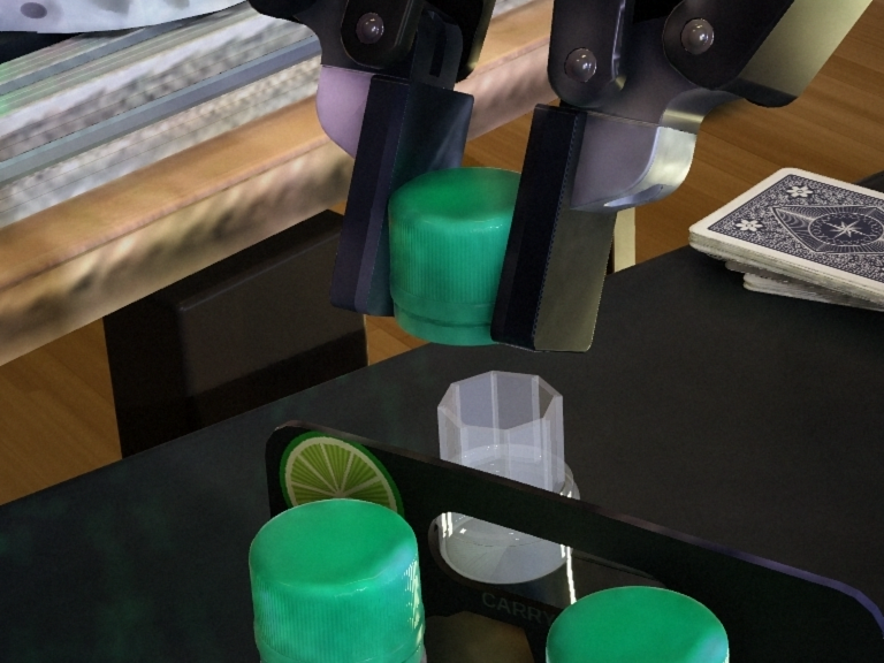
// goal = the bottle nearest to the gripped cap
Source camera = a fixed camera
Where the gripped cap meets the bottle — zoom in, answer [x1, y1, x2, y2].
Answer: [290, 120, 690, 520]
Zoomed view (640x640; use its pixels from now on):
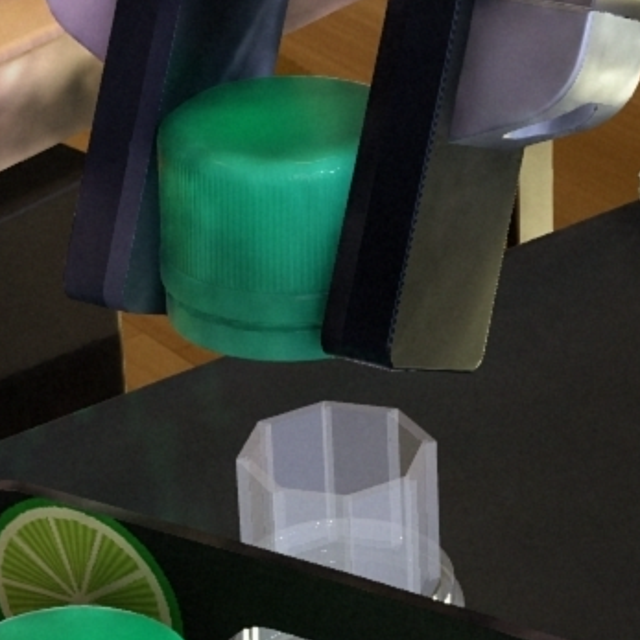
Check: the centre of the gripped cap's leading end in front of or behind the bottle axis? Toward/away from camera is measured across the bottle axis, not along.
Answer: in front
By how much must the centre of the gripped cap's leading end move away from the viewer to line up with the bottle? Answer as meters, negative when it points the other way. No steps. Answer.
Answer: 0.007
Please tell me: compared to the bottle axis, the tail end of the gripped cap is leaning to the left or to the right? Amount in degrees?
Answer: right, 1°
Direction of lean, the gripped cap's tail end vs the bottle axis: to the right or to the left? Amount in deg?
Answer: right, 1°
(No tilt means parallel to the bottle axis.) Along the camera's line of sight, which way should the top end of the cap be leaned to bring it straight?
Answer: Toward the camera
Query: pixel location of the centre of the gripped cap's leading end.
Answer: [292, 308]
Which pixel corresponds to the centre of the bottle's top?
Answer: [336, 450]
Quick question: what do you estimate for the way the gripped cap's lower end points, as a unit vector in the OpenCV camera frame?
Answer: [0.04, 0.90, 0.43]
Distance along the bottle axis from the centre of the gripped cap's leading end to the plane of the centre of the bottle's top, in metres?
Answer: 0.021 m
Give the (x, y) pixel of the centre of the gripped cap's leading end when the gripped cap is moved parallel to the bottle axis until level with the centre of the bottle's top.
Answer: [301, 485]
